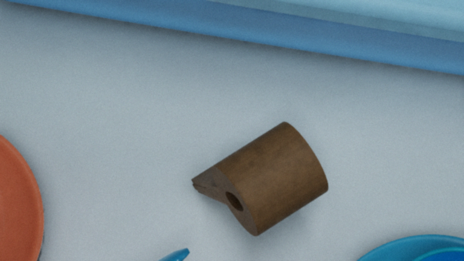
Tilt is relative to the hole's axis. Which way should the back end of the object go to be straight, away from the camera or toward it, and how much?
Toward the camera, 4 degrees.
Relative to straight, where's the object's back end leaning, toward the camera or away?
It's leaning away from the camera.
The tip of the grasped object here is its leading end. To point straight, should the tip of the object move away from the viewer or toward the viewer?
away
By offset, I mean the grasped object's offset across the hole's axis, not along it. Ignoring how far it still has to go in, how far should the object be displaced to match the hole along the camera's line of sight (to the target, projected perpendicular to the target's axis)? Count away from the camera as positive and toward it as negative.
+5 mm
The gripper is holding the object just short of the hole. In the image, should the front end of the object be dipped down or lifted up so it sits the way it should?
up
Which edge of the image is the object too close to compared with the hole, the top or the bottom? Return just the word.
bottom
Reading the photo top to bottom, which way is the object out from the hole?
Toward the bottom
